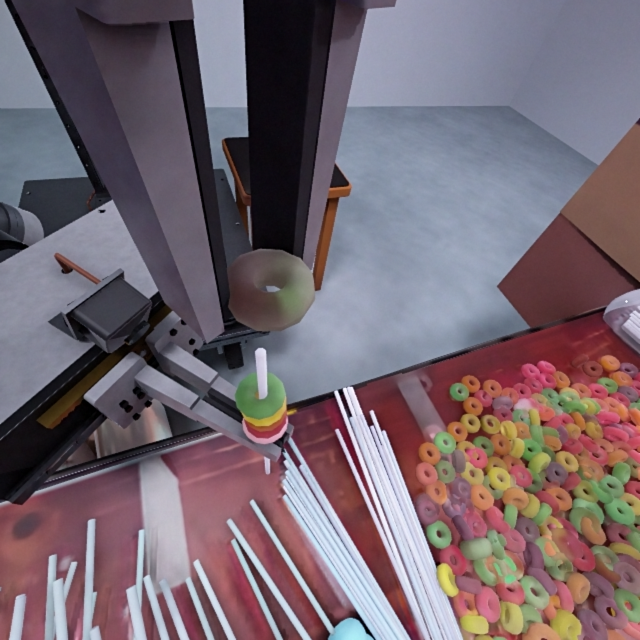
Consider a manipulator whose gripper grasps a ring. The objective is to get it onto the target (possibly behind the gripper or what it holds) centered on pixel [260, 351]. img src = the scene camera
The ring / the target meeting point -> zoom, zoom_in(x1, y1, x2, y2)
zoom_in(160, 220, 330, 390)
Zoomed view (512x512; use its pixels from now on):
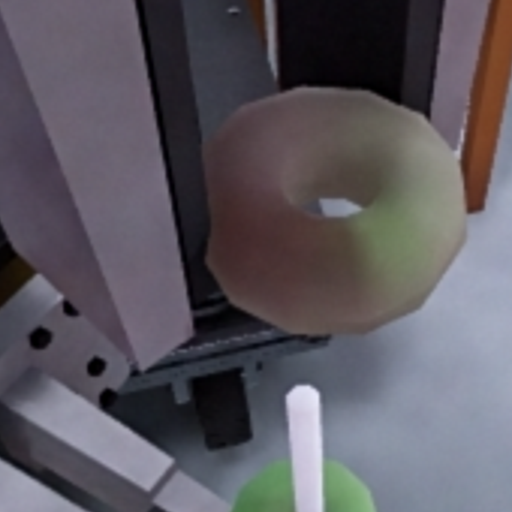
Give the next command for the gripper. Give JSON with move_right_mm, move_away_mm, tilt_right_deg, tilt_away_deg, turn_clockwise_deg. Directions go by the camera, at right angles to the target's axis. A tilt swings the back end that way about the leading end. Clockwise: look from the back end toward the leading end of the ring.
{"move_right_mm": -2.2, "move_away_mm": 4.8, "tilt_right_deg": -1, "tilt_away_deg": 0, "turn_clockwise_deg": 0}
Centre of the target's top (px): (303, 397)
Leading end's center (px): (329, 244)
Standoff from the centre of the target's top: 29.1 mm
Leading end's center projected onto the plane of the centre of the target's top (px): (328, 441)
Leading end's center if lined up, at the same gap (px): (297, 191)
